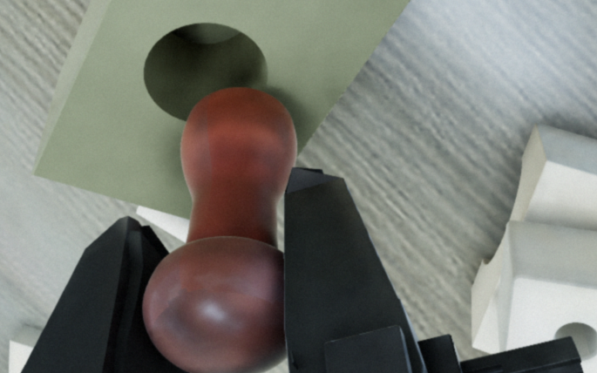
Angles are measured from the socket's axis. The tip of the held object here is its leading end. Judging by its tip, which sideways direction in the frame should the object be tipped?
Left

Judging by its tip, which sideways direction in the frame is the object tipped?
Right

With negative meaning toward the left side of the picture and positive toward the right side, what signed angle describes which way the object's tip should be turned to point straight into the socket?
-5°

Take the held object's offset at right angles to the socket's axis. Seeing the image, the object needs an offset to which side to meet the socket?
The left

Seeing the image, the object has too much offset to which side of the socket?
The right

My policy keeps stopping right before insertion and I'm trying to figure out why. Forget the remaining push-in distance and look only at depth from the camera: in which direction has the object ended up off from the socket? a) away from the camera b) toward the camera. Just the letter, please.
a
